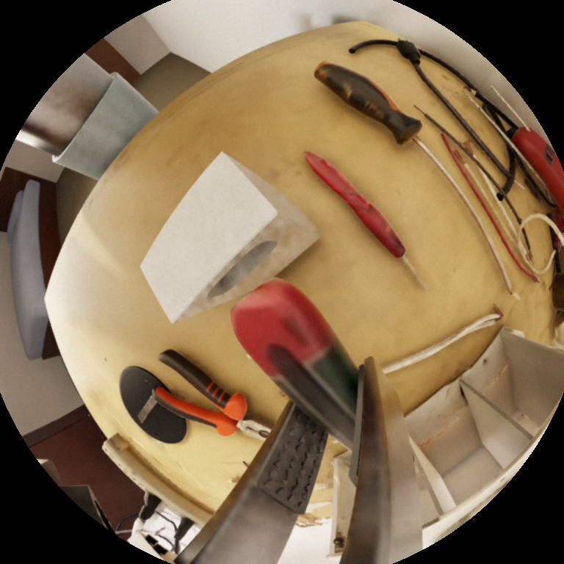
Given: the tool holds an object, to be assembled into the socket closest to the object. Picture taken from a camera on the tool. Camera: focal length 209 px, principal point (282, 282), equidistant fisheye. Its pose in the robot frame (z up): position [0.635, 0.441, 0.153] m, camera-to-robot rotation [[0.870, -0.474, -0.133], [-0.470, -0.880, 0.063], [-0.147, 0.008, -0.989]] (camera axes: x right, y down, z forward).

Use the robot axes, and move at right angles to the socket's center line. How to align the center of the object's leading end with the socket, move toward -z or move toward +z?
-z

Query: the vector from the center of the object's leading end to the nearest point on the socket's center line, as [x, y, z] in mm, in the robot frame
[0.8, 0.1, -3.6]

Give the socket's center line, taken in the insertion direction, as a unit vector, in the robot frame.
[-0.17, 0.99, 0.00]

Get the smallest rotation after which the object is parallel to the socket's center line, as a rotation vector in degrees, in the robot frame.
[-5, -1, 1]

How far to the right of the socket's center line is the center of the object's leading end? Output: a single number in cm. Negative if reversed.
-0.17

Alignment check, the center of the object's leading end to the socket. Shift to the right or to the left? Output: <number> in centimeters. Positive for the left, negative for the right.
-0.17

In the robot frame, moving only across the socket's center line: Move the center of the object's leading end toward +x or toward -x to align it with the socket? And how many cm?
0.08 cm +x

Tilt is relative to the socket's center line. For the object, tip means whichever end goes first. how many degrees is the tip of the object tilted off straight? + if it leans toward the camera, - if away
+4.8°

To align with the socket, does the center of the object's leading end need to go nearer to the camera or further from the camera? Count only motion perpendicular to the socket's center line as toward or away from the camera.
Further

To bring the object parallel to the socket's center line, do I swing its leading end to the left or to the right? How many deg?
0.4° right

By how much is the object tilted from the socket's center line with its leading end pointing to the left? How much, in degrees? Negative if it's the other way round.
0.4

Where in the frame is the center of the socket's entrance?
(241, 271)

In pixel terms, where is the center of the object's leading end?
(251, 292)

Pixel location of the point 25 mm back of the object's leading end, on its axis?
(293, 346)

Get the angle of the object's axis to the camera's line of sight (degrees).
87.2

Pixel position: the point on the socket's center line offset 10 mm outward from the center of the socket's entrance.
(256, 291)

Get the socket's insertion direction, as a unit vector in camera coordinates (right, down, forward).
[-0.61, -0.79, 0.09]

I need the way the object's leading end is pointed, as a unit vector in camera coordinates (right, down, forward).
[-0.61, -0.79, 0.00]

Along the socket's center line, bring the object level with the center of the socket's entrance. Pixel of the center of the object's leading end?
(236, 272)

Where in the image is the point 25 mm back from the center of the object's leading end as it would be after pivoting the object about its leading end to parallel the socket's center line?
(294, 347)

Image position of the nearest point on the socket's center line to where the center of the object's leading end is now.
(256, 290)
